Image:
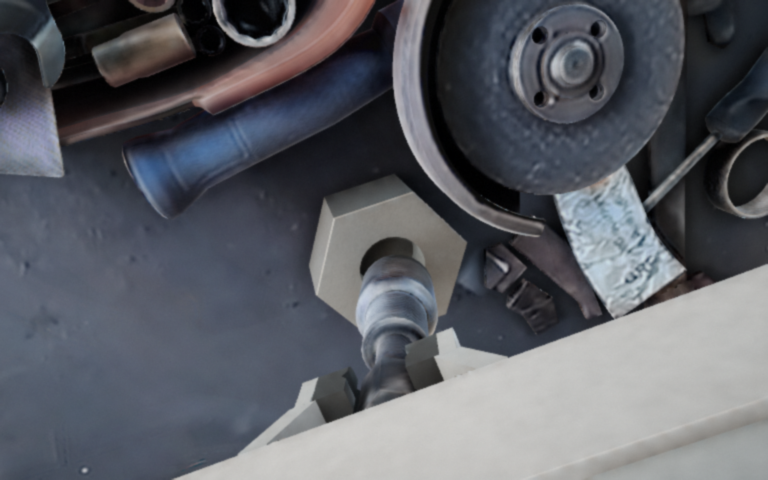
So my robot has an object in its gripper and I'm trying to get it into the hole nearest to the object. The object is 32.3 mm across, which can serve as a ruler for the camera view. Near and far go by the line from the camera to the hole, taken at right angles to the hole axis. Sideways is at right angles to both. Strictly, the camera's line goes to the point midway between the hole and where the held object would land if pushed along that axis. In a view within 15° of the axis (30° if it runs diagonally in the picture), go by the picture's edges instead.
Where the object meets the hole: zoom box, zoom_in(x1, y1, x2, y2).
zoom_in(310, 160, 630, 480)
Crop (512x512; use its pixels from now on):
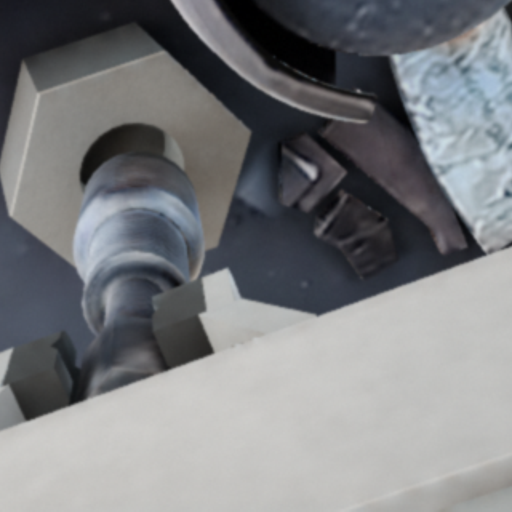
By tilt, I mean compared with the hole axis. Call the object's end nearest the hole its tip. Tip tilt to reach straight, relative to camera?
11° toward the camera.
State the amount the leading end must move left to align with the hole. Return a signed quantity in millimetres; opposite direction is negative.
-2.9
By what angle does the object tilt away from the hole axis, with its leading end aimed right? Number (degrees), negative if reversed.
+9
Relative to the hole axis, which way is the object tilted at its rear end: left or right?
Left
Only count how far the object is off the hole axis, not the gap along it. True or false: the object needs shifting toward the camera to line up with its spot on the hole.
False
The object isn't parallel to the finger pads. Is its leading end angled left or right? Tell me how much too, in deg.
1 deg right
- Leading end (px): (139, 205)
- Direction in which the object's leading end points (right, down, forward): [0.03, -0.24, 0.97]
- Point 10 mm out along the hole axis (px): (139, 186)
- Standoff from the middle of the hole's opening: 24.5 mm
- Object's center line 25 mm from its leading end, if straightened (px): (161, 243)
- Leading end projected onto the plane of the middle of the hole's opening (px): (121, 174)
